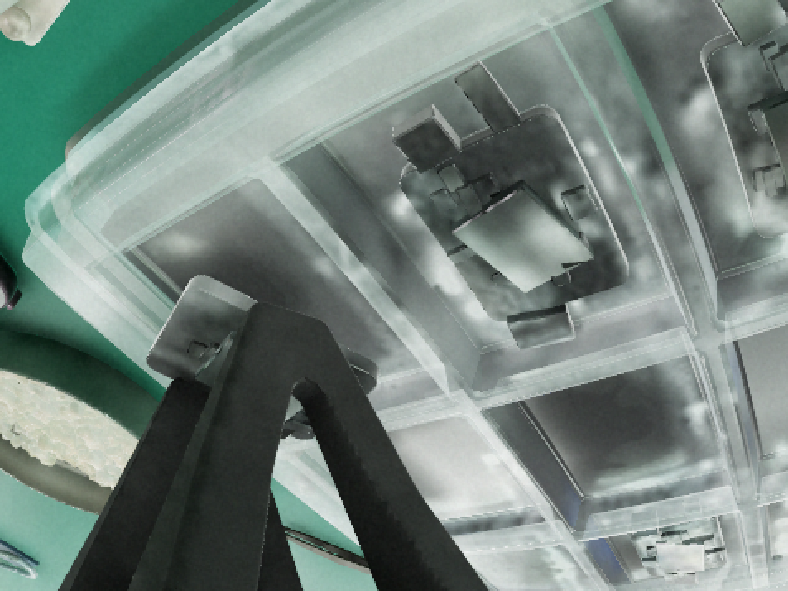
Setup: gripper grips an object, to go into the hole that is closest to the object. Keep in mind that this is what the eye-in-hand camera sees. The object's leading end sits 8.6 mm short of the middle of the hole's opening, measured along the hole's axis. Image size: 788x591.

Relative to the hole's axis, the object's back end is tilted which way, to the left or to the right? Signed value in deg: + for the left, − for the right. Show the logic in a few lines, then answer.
Leading end at [260, 359]
10 mm back along its center line: [246, 402]
If it were straight, that would be at [245, 402]
The difference has a component of 1.7 px to the right
At about 5.56 px/mm, that's 1.7 / 5.56 = 0.3 mm
Its back end leans asin(0.3 / 10) = 2° that way, so its leading end points to the left
=> -2

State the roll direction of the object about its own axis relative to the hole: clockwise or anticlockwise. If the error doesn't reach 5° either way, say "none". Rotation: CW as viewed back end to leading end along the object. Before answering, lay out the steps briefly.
Across its leading end, its midline runs from [169, 315] to [345, 402]
Matched to the hole, that would run from [191, 295] to [318, 414]
So it's rolled about 24° anticlockwise
=> anticlockwise

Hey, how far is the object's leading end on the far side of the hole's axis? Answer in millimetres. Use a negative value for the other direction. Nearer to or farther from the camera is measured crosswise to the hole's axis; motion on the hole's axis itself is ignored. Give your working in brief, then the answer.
Leading end at [260, 359], hole at [273, 335]
Gap along the axis ≈ 8.6 mm
Pushed straight in, it lands at [271, 326]
Its miss has a component of 7.5 px nearer to the camera
Scale that way ≈ 3.18 px/mm
Offset = 7.5 / 3.18 = 2.4 mm
=> -2.4
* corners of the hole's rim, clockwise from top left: [93, 266], [254, 172], [448, 403], [283, 439]
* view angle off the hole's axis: 51°
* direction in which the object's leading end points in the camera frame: [0.26, -0.75, 0.60]
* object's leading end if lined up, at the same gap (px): [261, 368]
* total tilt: 2°
